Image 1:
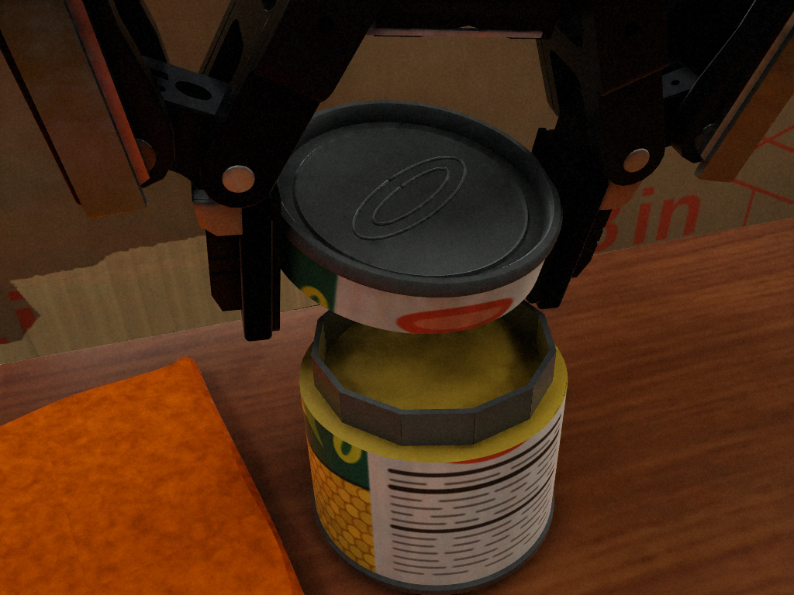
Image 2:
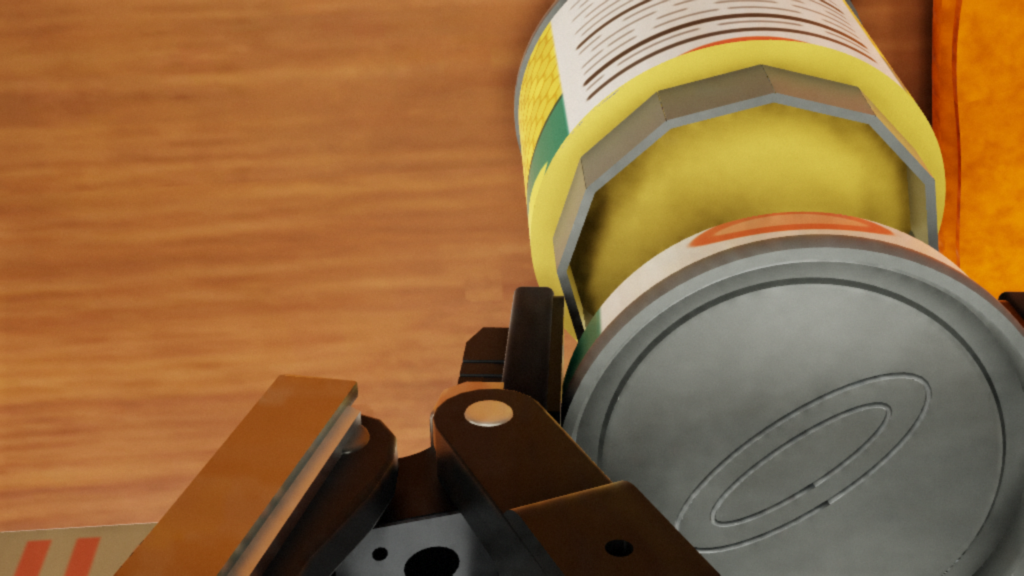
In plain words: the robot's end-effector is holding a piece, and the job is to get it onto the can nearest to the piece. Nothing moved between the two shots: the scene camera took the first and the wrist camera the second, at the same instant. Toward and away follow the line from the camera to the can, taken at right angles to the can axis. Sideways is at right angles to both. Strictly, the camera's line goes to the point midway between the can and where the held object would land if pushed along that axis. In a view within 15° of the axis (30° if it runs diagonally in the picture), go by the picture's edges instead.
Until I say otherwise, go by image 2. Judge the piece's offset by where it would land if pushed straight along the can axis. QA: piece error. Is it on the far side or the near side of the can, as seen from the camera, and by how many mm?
Far side, 12.4 mm
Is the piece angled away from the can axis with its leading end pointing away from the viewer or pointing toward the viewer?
away
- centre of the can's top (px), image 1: (431, 334)
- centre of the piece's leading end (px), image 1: (406, 229)
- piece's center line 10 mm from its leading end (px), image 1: (413, 194)
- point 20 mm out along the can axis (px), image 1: (431, 257)
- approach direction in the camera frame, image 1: [0.03, 0.85, 0.53]
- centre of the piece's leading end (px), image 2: (786, 430)
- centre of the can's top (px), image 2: (748, 266)
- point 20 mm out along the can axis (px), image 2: (780, 355)
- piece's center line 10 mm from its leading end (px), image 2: (799, 467)
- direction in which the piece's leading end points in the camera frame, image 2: [0.06, -0.35, 0.93]
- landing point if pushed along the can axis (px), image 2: (753, 332)
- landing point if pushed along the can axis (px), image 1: (408, 307)
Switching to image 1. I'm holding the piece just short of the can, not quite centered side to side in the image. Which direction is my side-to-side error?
Leftward.
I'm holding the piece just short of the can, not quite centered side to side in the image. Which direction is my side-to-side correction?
Rightward.
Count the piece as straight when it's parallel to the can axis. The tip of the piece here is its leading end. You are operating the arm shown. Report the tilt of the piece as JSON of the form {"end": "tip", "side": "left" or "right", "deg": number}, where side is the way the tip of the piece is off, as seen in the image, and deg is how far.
{"end": "tip", "side": "left", "deg": 10}
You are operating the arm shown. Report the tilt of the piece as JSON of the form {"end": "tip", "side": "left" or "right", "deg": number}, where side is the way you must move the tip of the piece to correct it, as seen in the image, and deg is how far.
{"end": "tip", "side": "right", "deg": 10}
